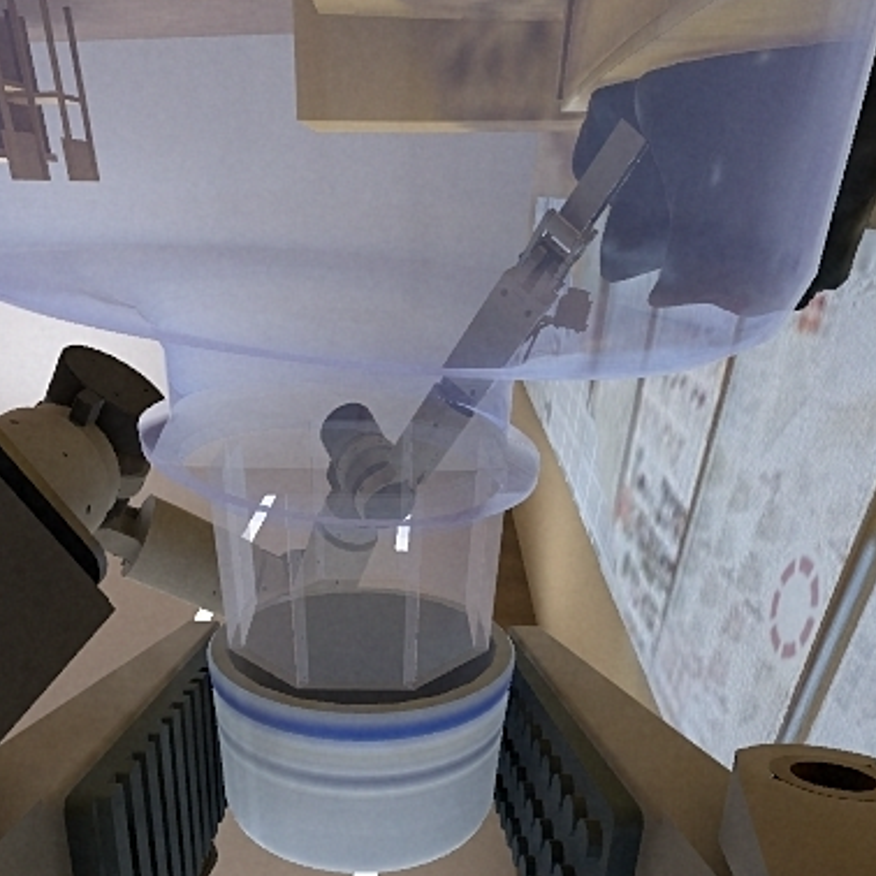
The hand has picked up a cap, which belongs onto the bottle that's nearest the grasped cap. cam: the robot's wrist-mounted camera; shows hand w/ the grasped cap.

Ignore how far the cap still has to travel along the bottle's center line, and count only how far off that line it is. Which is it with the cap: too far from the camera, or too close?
Too far from the camera, 1.6 mm.
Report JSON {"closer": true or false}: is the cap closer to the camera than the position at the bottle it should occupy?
{"closer": false}
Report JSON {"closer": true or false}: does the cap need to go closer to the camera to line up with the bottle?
{"closer": true}
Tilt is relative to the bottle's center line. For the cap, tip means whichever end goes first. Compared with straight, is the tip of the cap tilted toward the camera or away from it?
The tip is tilted 4° away from the camera.
